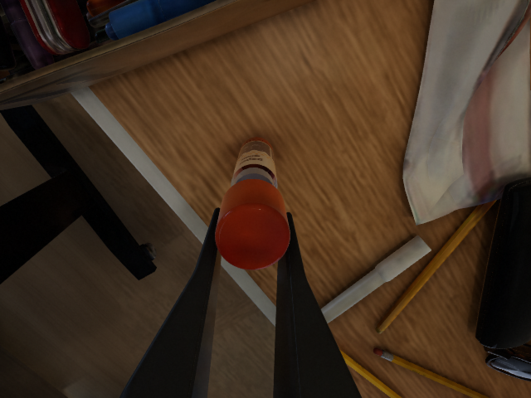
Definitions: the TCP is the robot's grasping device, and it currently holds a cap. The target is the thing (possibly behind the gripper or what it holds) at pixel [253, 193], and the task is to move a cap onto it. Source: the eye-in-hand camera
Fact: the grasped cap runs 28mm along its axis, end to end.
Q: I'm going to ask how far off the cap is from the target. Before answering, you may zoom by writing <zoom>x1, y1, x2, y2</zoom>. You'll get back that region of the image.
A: <zoom>190, 130, 350, 290</zoom>
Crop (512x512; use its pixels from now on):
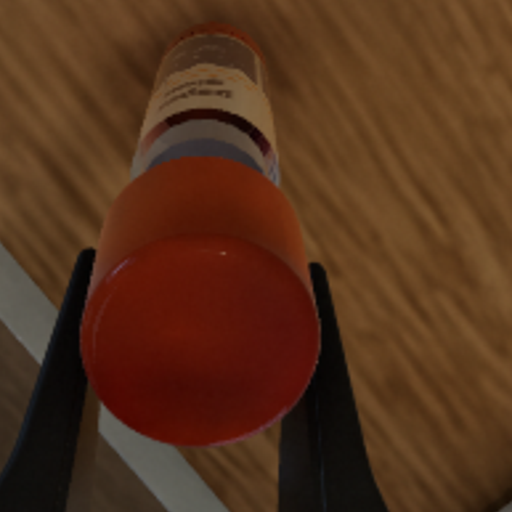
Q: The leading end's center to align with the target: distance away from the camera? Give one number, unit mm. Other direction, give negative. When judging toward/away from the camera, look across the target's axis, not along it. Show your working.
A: Leading end at [201, 251], target at [204, 203]
Gap along the axis ≈ 31.6 mm
Pushed straight on, it lands at [202, 174]
Its miss has a component of 29.2 px toward the camera
Scale that way ≈ 5.9 px/mm
Offset = 29.2 / 5.9 = 4.9 mm
Answer: +4.9
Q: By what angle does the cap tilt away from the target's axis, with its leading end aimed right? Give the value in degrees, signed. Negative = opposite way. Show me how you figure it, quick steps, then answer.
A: Leading end at [201, 251]
20 mm back along its center line: [204, 320]
If it were straight, that would be at [200, 319]
The difference has a component of 4.4 px right
At about 8.7 px/mm, that's 4.4 / 8.7 = 0.5 mm
Its tail end leans asin(0.5 / 20) = 1° that way, so its leading end points left
Answer: -1
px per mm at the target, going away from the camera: 5.8
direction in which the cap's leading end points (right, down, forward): [-0.05, -0.37, 0.93]
